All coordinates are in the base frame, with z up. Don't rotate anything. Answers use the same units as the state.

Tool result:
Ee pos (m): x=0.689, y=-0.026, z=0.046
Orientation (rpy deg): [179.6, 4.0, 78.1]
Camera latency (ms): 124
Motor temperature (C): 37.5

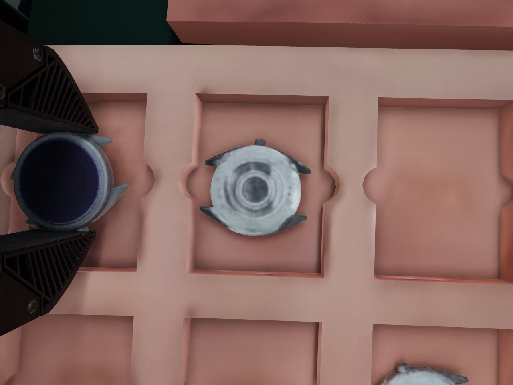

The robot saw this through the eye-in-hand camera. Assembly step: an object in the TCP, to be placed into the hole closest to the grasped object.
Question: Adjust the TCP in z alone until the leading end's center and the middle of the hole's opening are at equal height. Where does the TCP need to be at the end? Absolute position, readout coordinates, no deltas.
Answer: x=0.689, y=-0.026, z=0.042
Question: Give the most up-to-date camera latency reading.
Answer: 124 ms
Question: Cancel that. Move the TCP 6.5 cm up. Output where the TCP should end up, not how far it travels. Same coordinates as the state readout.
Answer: x=0.689, y=-0.026, z=0.111
